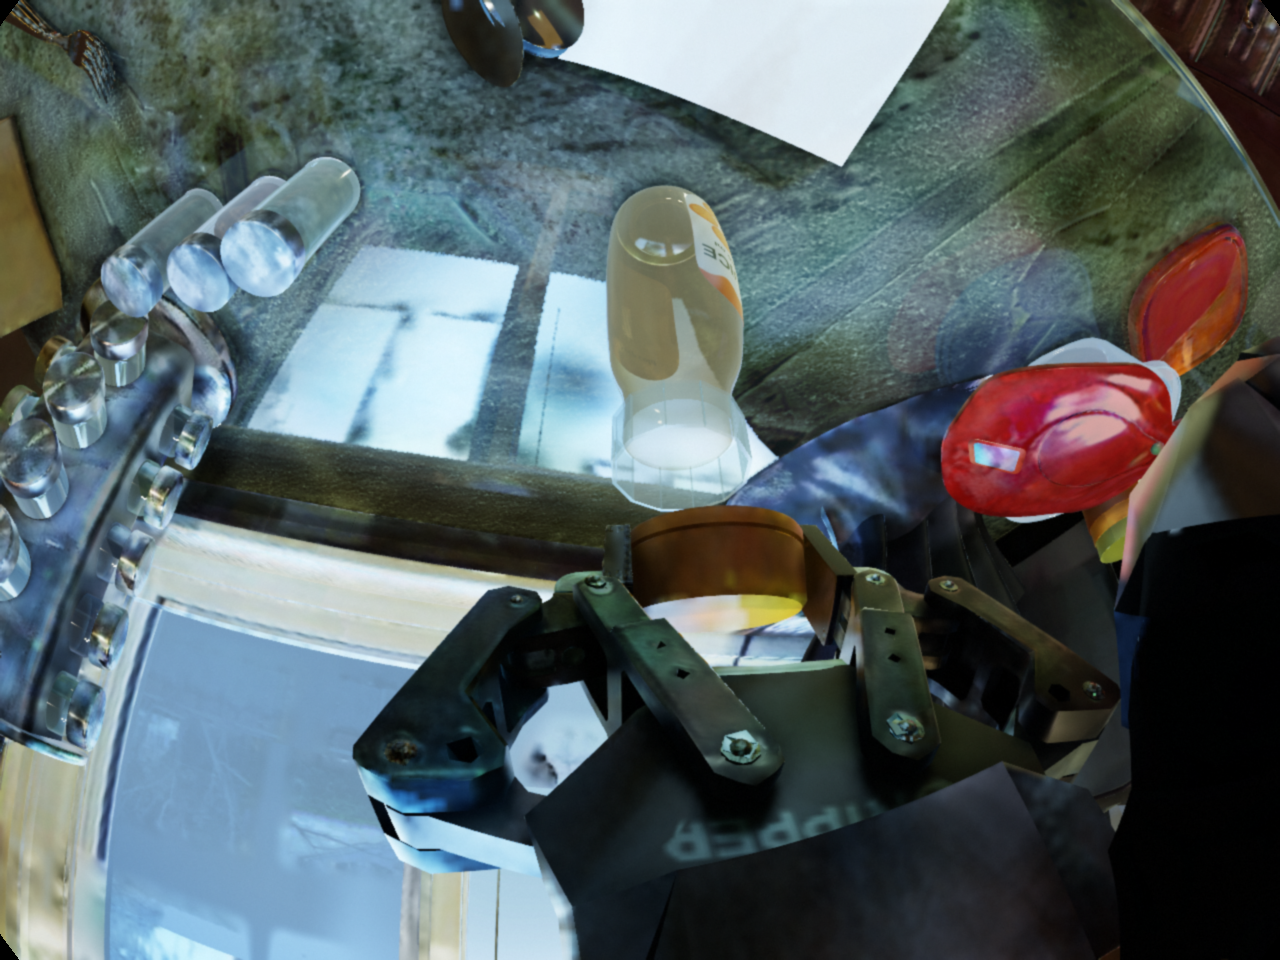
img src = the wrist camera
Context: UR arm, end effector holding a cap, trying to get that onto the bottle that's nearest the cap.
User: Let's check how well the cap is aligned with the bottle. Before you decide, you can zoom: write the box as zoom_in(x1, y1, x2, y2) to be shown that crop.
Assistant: zoom_in(570, 370, 900, 700)
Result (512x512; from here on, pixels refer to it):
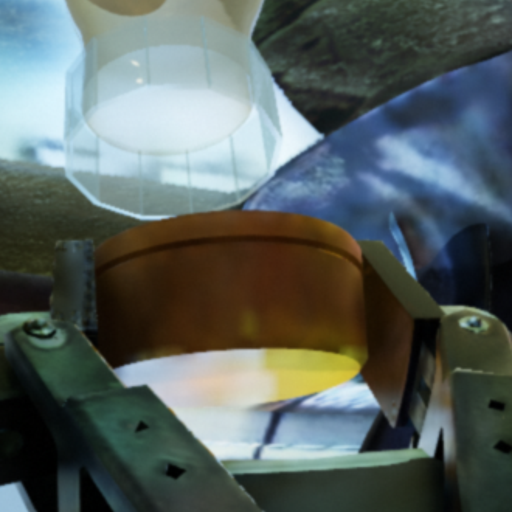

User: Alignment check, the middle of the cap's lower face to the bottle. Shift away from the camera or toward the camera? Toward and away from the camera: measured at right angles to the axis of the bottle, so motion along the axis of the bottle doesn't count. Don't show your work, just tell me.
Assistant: away

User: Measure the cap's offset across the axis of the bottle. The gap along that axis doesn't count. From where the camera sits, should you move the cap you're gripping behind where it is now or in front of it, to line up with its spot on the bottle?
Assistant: Behind

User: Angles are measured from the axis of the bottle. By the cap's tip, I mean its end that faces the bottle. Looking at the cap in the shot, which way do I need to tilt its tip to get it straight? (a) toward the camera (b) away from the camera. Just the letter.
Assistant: b

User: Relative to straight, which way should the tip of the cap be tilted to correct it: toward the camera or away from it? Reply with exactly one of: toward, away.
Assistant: away

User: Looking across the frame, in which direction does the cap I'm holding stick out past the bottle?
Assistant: To the right.

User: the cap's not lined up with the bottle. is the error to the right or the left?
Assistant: to the right

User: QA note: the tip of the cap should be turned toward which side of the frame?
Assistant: Left

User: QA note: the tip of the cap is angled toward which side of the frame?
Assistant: Right

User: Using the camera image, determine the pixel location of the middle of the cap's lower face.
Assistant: [222, 264]

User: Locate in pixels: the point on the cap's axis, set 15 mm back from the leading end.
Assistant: [226, 337]

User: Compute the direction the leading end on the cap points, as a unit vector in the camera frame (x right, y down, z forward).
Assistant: [0.00, -0.89, 0.46]

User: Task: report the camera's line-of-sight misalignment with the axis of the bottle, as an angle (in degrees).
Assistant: 52

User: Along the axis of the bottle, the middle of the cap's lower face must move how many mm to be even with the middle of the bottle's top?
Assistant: 27.9 mm

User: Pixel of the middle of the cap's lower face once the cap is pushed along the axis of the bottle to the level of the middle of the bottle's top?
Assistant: [211, 152]

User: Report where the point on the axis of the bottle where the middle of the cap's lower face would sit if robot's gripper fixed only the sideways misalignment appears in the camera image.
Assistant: [180, 270]
